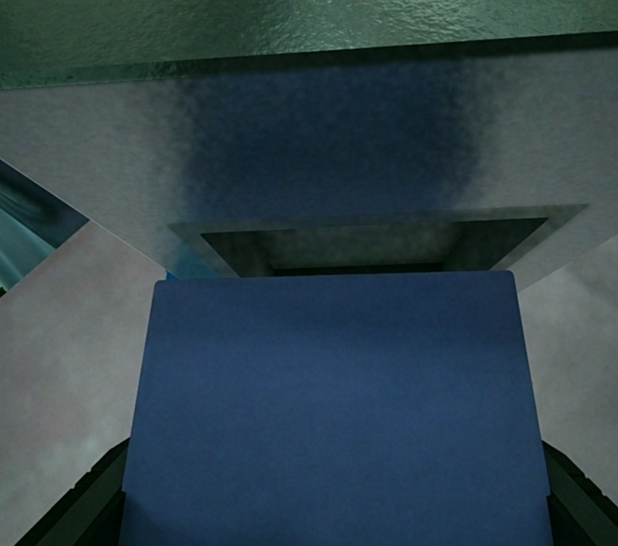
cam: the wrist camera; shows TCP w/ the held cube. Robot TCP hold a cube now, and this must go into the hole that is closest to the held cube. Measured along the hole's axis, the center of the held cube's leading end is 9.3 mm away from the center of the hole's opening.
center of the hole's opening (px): (363, 280)
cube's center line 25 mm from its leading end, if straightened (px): (336, 399)
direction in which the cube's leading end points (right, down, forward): [-0.02, -0.96, 0.28]
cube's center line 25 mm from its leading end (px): (336, 398)
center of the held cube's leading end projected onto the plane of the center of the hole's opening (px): (333, 276)
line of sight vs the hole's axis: 72°
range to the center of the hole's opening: 10.6 cm

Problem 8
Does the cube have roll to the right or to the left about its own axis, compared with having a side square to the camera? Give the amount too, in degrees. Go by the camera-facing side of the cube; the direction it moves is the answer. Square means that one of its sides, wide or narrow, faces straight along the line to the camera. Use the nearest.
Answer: 0°

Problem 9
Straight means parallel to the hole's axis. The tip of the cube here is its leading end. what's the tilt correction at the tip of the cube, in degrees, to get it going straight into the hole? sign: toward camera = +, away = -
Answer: -3°

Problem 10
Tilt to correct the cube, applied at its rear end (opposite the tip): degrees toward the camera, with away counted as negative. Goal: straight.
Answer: 3°
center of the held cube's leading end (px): (334, 306)
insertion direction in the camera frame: [-0.02, -0.94, 0.33]
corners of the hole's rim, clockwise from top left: (198, 233), (550, 217), (449, 305), (272, 311)

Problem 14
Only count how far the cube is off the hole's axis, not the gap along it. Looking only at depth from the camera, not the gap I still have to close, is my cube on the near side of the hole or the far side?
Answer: It's on the near side.

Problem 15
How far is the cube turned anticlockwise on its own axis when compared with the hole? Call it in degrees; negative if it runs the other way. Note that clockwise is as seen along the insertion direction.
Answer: -2
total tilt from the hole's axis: 3°
